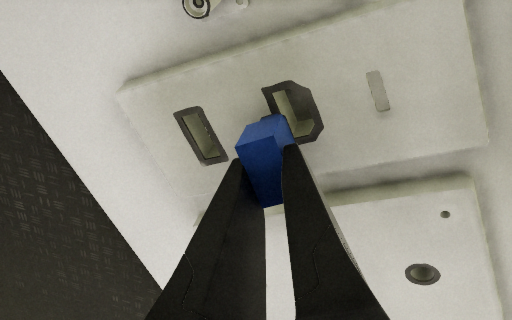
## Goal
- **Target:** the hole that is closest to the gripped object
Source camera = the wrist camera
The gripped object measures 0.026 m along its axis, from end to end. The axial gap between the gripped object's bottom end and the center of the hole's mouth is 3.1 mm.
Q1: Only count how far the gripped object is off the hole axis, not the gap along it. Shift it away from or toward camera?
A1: Toward
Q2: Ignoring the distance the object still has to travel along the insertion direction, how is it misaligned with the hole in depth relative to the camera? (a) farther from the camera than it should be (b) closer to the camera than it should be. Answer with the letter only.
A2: a
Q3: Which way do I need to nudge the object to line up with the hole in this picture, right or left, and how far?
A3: Right, 1.7 mm
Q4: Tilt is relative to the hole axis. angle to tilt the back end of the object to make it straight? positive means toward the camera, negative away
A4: -11°
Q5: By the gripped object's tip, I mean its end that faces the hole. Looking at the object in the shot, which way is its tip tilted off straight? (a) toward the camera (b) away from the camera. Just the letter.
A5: b
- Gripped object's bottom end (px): (281, 136)
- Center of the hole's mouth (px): (295, 114)
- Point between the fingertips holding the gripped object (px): (268, 161)
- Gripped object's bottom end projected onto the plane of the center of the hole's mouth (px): (283, 131)
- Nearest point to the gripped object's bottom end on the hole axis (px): (293, 118)
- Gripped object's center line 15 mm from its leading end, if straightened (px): (270, 162)
